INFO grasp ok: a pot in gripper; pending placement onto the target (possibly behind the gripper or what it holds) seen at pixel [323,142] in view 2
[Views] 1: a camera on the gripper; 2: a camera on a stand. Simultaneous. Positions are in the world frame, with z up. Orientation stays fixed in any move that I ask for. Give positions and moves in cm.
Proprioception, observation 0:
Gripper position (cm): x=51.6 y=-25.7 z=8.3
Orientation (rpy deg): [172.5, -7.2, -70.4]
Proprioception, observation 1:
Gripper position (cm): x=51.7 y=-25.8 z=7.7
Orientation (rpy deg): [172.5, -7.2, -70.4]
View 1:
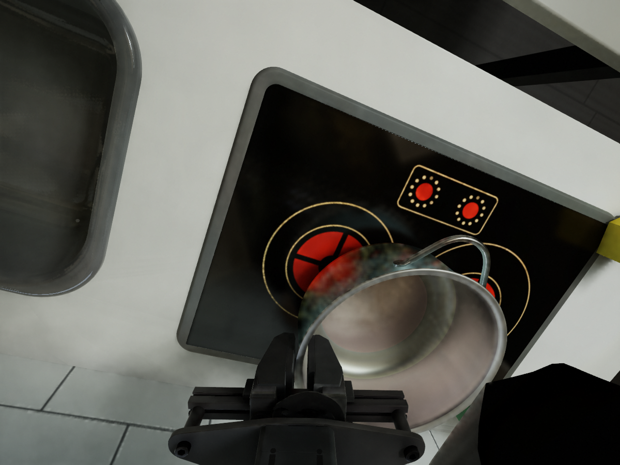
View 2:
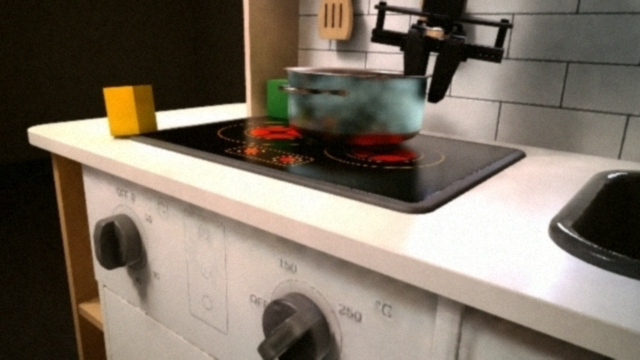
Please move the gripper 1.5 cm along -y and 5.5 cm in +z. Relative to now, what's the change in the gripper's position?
x=0.0 y=-1.5 z=5.5
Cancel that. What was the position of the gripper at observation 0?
x=51.6 y=-25.7 z=8.3
